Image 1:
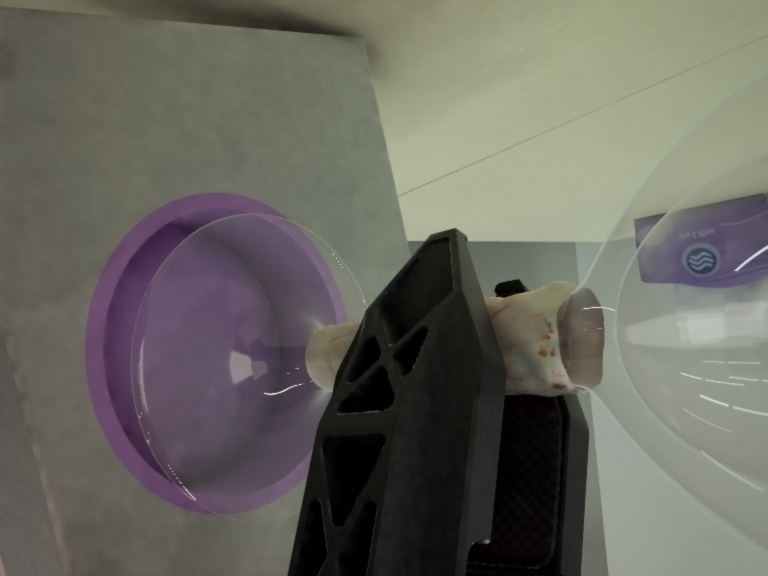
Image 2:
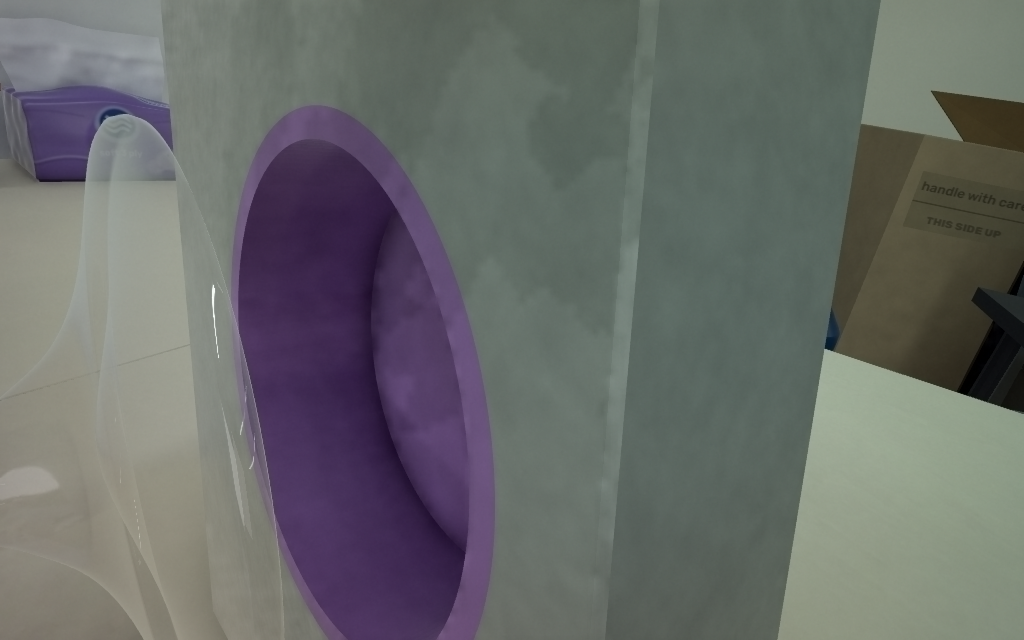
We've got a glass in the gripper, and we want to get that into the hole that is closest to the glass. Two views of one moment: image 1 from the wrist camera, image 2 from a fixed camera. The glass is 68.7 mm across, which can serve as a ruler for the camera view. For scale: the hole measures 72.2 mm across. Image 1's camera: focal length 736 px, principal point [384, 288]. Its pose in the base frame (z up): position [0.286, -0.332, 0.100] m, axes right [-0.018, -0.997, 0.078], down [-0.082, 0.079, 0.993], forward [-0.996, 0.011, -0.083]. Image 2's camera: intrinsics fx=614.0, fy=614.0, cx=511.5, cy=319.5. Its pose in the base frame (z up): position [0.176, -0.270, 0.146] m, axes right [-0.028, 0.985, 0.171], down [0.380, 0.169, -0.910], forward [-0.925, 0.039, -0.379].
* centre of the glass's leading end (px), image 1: [269, 363]
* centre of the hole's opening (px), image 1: [238, 349]
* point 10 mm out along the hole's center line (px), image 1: [263, 347]
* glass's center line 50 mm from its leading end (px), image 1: [443, 350]
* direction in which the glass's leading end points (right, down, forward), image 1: [-0.74, 0.12, 0.67]
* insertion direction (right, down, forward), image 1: [-0.74, 0.11, 0.66]
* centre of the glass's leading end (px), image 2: [169, 438]
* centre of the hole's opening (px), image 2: [319, 400]
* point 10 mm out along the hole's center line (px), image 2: [247, 415]
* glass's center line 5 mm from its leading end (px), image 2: [117, 450]
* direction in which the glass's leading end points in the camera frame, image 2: [0.76, -0.13, 0.64]
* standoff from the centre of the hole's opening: 21 mm
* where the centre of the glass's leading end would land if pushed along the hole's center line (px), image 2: [344, 400]
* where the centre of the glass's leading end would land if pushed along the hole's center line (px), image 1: [215, 367]

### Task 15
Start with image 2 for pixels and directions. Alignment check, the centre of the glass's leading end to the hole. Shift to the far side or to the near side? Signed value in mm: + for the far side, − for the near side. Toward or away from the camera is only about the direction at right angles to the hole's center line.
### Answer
8

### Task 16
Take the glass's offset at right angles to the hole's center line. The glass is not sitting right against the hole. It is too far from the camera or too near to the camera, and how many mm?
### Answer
Too near to the camera, by 8 mm.

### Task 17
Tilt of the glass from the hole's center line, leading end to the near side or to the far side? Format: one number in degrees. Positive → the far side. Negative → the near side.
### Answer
0.2
